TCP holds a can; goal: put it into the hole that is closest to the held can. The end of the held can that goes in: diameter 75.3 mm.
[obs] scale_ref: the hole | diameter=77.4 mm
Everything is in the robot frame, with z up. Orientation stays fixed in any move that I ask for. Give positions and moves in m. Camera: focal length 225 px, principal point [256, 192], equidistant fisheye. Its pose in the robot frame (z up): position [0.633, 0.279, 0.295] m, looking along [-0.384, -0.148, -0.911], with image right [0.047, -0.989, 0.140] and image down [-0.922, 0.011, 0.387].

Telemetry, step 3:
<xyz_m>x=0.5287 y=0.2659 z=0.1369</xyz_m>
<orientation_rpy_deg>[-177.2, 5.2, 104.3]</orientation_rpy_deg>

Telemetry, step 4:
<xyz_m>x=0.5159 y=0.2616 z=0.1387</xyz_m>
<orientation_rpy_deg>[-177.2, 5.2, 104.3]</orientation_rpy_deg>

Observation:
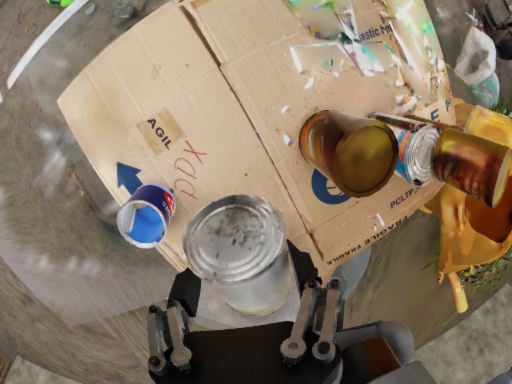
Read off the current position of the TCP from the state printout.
x=0.5159 y=0.2616 z=0.1387
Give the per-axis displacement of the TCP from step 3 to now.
x=-0.0128 y=-0.0043 z=0.0018
